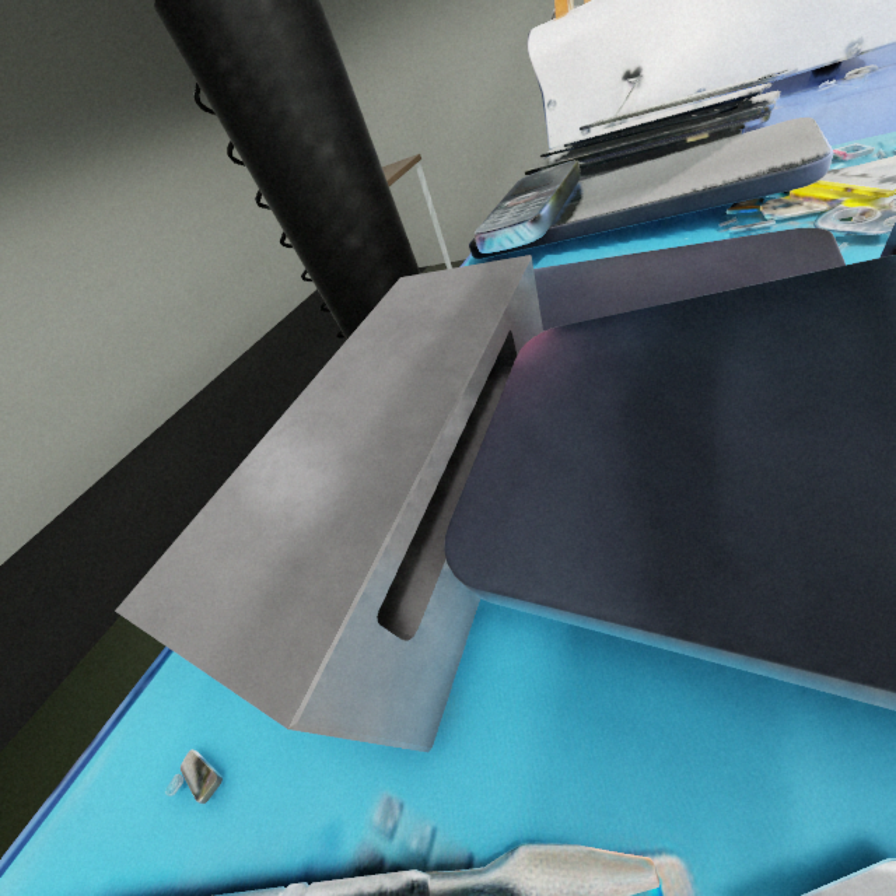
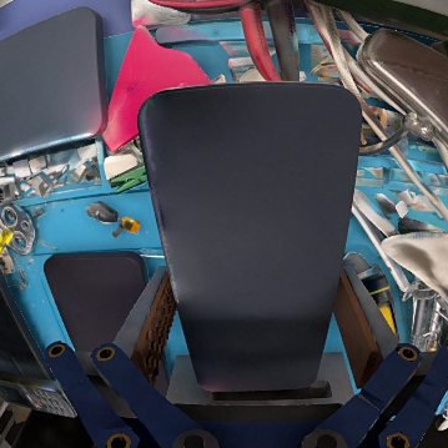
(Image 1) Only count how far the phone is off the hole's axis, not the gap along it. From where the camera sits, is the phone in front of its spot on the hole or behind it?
behind

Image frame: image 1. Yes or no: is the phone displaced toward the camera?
No

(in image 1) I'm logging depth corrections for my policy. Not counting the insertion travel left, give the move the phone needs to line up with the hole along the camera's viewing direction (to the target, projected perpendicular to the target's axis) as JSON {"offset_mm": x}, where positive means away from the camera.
{"offset_mm": -8.5}

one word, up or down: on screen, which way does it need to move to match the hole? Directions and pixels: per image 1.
down

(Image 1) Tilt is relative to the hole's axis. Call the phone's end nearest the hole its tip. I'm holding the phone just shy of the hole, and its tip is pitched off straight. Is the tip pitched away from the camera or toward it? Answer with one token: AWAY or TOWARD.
AWAY

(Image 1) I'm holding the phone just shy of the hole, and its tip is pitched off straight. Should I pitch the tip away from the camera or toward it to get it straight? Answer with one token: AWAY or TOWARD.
TOWARD

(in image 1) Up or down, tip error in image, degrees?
Down 5°
